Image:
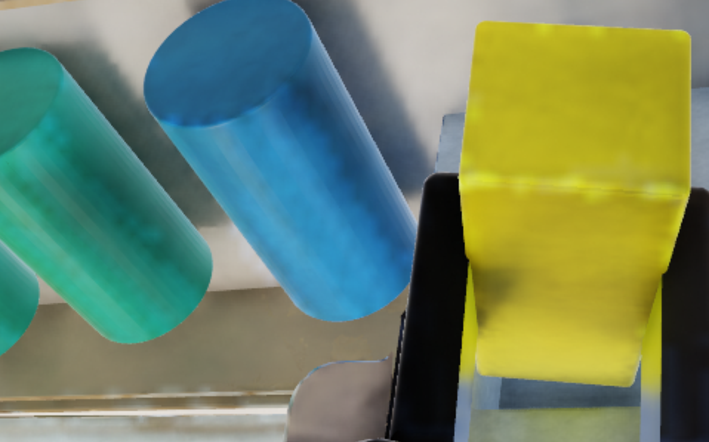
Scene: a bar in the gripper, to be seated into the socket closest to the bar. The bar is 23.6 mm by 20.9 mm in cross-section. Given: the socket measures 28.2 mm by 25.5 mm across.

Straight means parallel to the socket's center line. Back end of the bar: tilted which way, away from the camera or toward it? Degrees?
Toward the camera, 13°
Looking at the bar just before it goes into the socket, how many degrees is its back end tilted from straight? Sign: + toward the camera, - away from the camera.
+13°
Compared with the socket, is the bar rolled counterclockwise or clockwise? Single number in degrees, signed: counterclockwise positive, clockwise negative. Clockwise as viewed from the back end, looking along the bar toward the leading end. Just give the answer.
0
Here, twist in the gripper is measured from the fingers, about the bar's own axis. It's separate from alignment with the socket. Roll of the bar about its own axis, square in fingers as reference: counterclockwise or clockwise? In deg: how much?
0 deg
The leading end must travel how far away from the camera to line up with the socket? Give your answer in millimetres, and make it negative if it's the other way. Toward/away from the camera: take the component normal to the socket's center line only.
-0.2
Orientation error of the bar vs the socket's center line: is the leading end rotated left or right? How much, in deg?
10 deg left
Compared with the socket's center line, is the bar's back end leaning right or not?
yes
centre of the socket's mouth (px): (563, 334)
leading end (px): (558, 319)
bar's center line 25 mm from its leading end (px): (565, 248)
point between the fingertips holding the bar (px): (567, 220)
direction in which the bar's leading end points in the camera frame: [0.04, 0.44, 0.90]
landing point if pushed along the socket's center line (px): (563, 333)
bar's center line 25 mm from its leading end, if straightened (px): (520, 225)
